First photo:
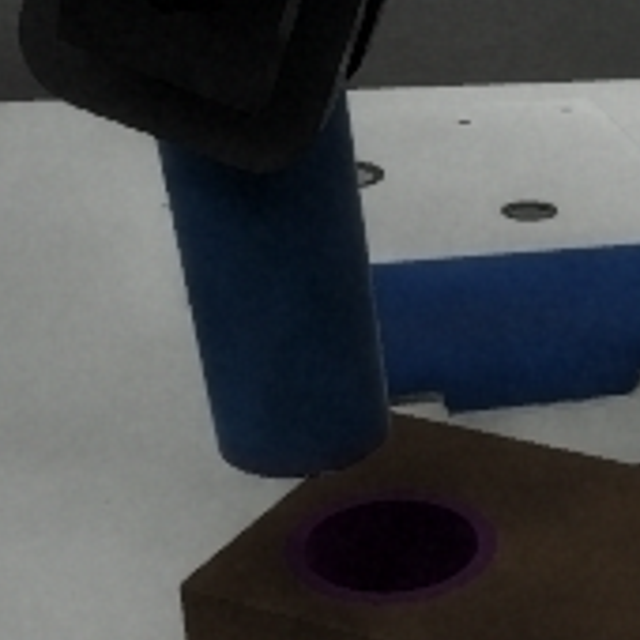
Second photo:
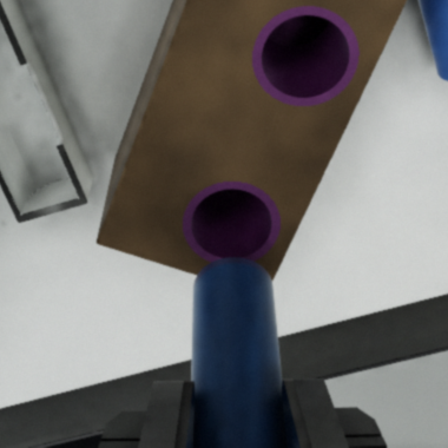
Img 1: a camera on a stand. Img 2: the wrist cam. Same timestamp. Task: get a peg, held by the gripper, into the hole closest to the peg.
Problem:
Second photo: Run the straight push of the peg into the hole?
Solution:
Not yet. Swing the peg's tail end 4° toward the camera, pivoting on its leading end. Shift the peg 7.5 mm toward the camera. Then push it straight in.
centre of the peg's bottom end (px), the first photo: (306, 438)
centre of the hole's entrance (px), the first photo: (392, 543)
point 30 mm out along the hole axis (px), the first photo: (378, 260)
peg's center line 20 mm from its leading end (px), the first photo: (275, 240)
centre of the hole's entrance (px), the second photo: (231, 224)
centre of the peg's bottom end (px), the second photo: (232, 287)
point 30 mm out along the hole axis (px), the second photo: (233, 312)
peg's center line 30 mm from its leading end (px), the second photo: (237, 400)
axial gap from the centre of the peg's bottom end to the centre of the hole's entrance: 11.7 mm
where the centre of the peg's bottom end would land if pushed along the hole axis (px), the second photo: (232, 255)
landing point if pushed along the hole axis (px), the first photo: (314, 542)
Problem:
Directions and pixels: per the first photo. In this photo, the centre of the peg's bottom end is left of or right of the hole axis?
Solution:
left
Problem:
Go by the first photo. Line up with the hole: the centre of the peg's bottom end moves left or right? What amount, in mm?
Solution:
right, 7.4 mm
